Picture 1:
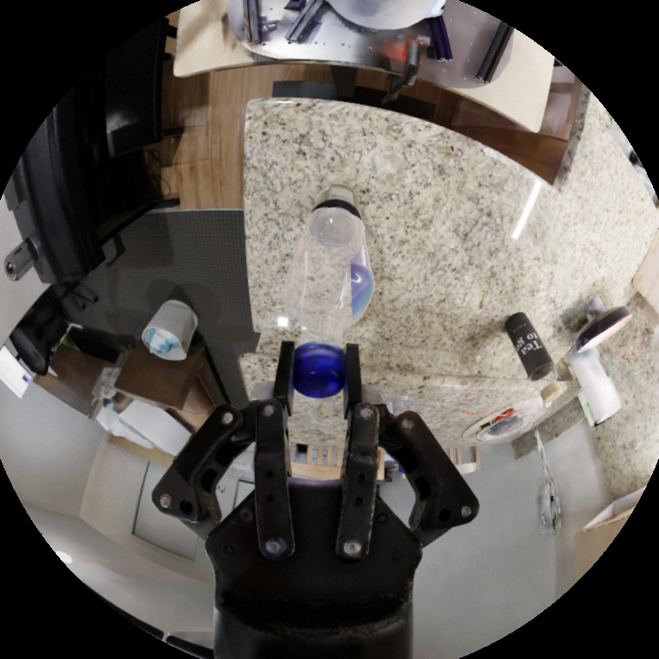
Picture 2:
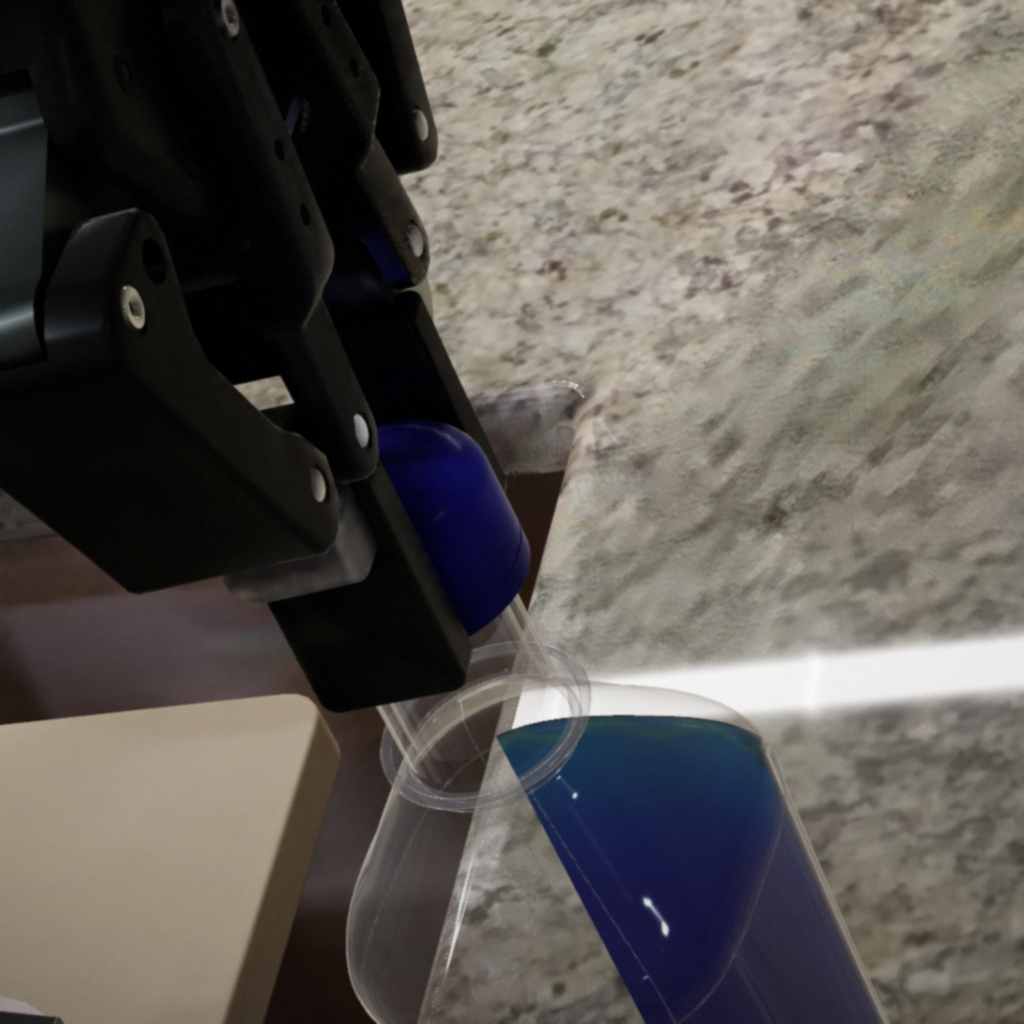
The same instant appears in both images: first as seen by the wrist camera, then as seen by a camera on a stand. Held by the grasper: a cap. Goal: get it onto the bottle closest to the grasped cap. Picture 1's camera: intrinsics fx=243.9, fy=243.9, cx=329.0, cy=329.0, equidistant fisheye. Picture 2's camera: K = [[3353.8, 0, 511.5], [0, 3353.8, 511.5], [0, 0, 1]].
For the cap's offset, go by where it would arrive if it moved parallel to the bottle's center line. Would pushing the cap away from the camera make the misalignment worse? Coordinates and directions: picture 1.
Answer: Yes

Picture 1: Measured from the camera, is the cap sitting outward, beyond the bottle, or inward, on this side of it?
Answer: Outward

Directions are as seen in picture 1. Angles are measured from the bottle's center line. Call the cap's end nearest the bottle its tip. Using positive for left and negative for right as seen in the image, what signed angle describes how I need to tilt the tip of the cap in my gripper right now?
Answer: -3°

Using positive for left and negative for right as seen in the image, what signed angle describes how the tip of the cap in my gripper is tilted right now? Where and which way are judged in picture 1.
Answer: 3°
